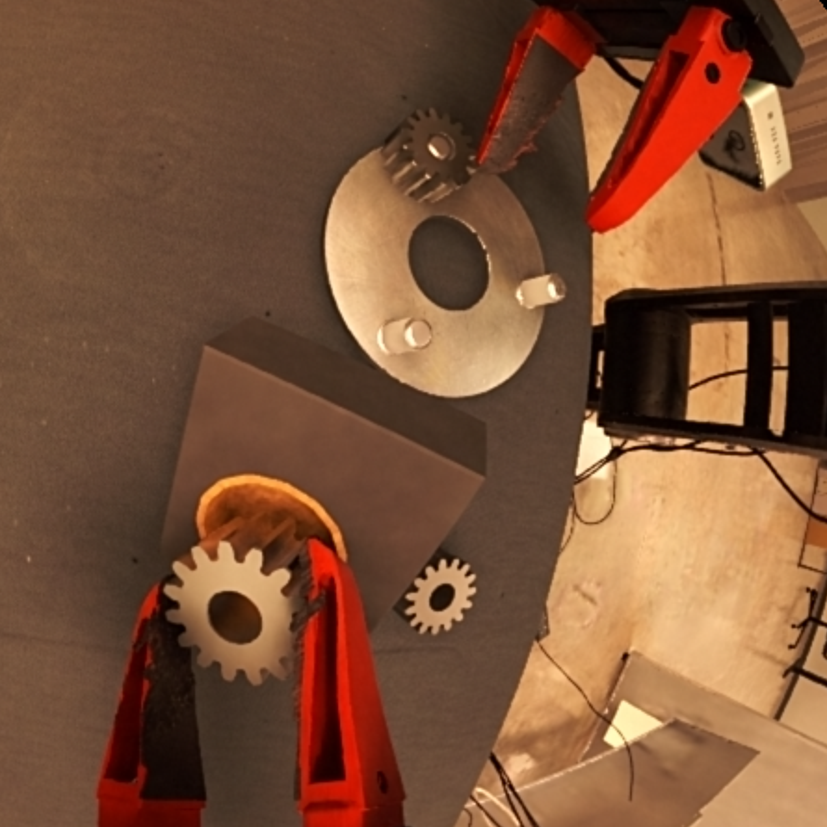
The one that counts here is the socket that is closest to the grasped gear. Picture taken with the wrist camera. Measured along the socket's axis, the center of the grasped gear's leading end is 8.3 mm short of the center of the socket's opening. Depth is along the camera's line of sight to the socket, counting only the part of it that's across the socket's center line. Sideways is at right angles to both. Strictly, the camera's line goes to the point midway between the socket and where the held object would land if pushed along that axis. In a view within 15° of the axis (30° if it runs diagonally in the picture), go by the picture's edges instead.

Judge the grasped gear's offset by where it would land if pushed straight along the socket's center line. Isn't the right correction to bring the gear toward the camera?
Yes

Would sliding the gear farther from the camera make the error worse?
Yes

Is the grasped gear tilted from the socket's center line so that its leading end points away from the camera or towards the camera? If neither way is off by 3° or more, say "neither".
Away

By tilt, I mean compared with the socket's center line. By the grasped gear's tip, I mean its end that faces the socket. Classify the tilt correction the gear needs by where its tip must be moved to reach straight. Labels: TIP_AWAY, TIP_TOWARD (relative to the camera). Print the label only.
TIP_TOWARD

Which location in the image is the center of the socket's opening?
(267, 544)

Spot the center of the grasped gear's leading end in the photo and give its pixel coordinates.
(270, 579)

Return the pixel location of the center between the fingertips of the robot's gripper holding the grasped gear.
(246, 574)

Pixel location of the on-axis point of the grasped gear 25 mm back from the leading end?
(234, 616)

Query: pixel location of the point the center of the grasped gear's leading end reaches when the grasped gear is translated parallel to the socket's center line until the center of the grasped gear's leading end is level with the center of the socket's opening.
(280, 562)

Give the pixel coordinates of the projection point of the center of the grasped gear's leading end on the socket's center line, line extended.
(256, 561)
